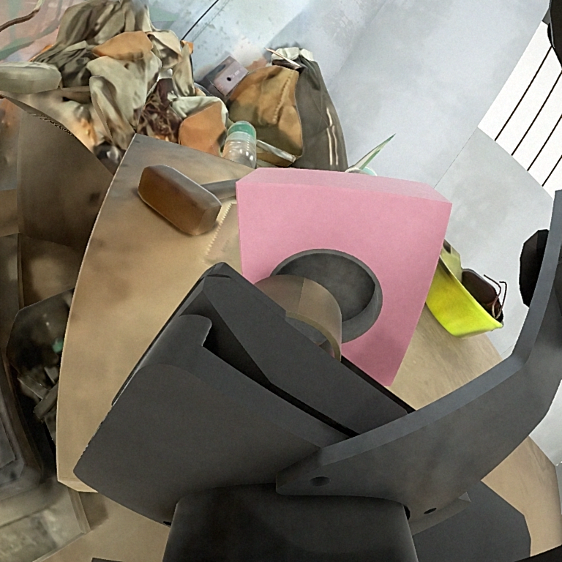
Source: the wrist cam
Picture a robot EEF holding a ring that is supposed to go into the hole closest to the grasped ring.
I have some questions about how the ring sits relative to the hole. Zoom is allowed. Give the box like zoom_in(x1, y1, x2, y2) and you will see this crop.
zoom_in(140, 140, 460, 460)
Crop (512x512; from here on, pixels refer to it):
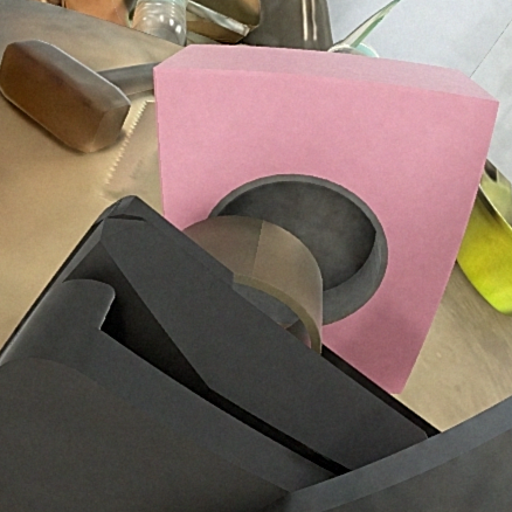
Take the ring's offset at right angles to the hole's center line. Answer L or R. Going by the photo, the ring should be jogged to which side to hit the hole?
R
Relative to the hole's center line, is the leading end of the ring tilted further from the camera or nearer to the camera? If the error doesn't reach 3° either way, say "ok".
ok
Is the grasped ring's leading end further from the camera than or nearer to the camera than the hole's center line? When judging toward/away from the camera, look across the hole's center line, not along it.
further
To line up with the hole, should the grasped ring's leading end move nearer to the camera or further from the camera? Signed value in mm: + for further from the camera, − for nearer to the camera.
-12
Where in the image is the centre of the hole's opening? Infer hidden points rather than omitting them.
x=292, y=260
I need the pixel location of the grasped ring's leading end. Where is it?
x=239, y=285
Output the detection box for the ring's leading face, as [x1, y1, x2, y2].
[160, 215, 322, 341]
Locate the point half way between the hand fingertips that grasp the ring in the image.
x=235, y=301
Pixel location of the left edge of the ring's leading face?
x=160, y=270
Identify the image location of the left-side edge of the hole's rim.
x=206, y=245
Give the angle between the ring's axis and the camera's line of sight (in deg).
41°
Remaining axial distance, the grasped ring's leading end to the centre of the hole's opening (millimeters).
3 mm
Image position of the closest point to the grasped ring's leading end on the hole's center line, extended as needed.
x=292, y=265
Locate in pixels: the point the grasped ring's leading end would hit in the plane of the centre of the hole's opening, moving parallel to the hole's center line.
x=241, y=280
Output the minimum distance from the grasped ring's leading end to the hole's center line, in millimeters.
20 mm
